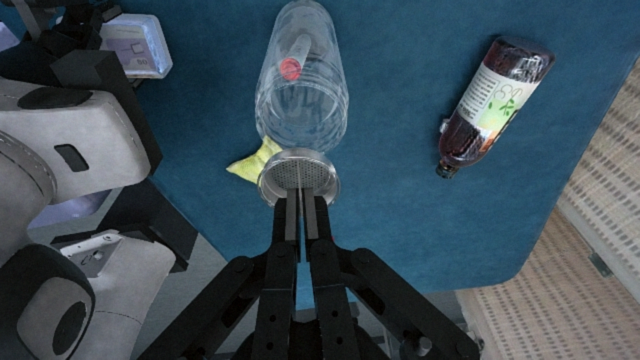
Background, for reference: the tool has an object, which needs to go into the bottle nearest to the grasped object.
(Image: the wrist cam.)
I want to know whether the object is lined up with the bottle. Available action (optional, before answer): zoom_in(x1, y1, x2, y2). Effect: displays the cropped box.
zoom_in(210, 20, 420, 230)
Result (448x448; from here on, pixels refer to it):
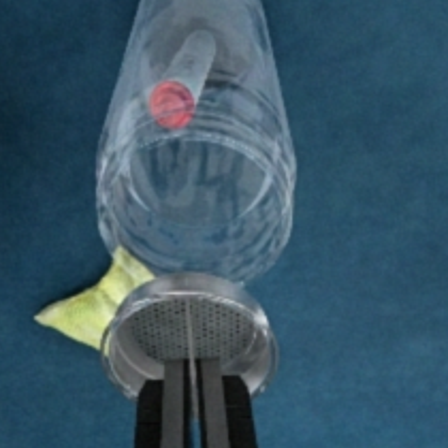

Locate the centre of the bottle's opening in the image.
(195,224)

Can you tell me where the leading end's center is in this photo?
(191,329)

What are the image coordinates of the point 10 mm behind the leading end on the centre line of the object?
(190,352)

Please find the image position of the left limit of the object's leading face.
(118,325)

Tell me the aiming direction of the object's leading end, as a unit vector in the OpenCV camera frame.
[-0.02, -0.69, 0.72]

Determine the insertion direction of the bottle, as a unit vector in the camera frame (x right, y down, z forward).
[-0.03, -0.70, 0.71]

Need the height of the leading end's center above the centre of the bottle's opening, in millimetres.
23

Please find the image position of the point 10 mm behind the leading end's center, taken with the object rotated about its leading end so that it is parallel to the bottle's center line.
(190,352)

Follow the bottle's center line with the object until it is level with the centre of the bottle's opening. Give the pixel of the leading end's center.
(193,282)

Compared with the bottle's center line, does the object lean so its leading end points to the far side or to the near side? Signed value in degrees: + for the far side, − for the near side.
+1

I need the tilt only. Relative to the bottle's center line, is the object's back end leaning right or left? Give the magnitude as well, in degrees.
1 deg left

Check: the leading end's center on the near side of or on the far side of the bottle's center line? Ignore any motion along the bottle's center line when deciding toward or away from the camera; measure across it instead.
far side

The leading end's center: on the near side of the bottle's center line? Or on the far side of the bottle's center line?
far side

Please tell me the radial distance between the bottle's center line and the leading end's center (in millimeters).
22
